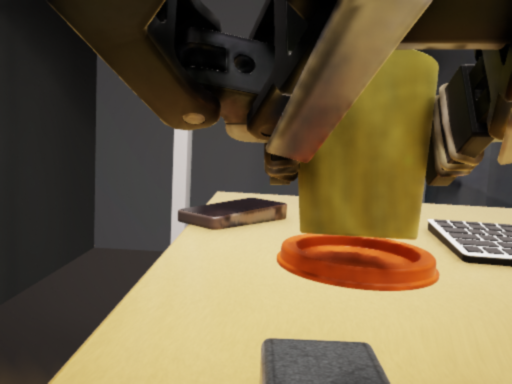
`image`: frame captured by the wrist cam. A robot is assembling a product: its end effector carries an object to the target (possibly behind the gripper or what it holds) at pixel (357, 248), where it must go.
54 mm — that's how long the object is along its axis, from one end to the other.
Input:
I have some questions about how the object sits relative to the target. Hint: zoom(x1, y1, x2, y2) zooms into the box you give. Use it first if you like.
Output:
zoom(190, 0, 480, 290)
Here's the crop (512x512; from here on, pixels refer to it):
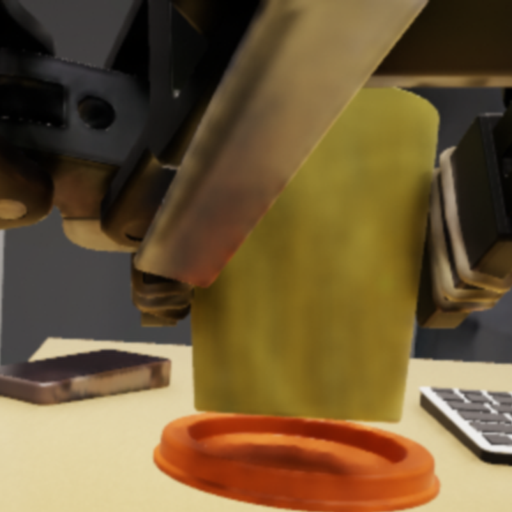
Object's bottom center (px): x=295, y=417
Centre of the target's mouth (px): x=295, y=439
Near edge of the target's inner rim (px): x=293, y=465
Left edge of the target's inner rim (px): x=189, y=428
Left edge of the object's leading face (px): x=194, y=411
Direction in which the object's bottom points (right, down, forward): [-0.06, 1.00, -0.08]
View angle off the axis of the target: 77 degrees
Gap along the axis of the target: 5 mm
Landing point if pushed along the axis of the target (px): x=293, y=445
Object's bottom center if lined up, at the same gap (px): x=297, y=411
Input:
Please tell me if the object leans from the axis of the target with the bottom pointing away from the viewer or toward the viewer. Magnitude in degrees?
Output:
Toward, 11 degrees
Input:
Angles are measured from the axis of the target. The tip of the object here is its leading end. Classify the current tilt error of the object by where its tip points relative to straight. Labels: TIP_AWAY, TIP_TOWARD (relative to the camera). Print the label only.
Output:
TIP_TOWARD
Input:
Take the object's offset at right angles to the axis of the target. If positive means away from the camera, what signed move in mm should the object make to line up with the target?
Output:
+6 mm
